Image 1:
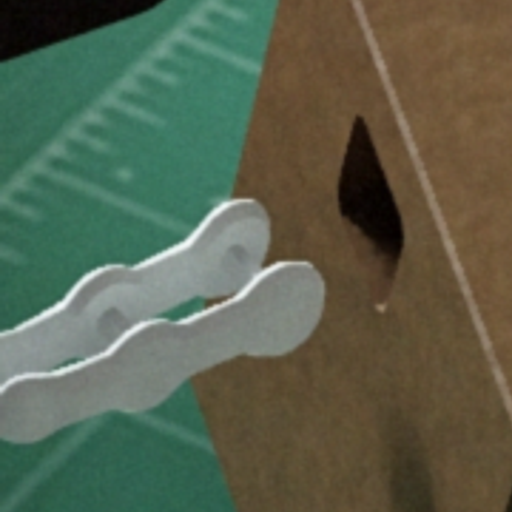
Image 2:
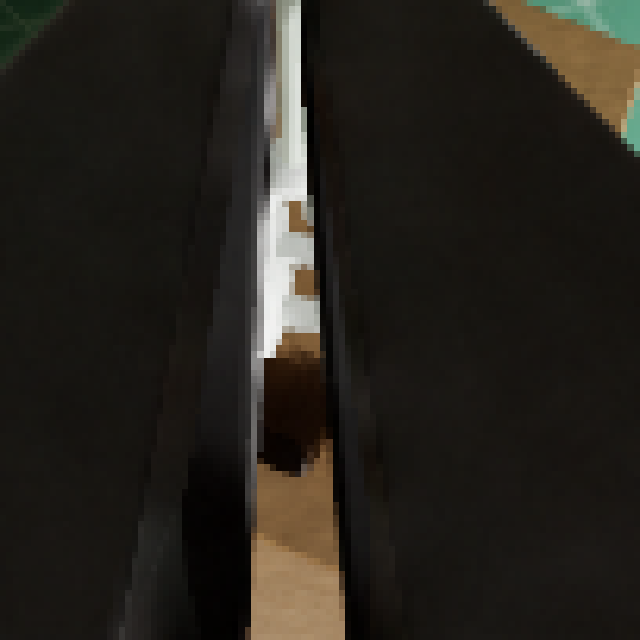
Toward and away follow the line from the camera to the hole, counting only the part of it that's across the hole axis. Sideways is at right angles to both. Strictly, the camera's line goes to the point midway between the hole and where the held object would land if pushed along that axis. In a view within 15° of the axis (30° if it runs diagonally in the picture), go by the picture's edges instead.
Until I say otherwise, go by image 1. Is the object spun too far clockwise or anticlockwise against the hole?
anticlockwise
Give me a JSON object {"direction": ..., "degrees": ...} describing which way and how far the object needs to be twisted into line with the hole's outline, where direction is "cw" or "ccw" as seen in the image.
{"direction": "cw", "degrees": 11}
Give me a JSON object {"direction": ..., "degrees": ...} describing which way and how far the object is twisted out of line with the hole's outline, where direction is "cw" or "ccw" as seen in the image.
{"direction": "ccw", "degrees": 11}
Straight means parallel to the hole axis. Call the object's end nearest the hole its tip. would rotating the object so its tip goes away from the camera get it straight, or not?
no
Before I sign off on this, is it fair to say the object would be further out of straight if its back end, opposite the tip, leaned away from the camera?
No
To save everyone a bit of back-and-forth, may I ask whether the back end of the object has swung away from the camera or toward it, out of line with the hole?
Toward
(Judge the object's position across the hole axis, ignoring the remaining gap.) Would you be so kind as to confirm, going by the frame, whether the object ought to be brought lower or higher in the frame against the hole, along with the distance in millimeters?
Higher, 2.7 mm
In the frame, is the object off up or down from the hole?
down
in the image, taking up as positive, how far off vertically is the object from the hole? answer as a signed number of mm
-2.7 mm
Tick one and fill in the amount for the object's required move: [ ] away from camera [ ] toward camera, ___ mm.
Toward camera, 5.8 mm
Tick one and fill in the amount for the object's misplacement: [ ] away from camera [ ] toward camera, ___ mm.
Away from camera, 5.8 mm
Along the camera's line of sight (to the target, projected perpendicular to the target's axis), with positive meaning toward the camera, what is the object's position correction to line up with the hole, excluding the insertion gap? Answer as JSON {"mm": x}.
{"mm": 5.8}
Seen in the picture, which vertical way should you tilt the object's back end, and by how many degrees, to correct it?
Up, 11°
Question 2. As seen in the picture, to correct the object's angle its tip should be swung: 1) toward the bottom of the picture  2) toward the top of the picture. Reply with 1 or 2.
1
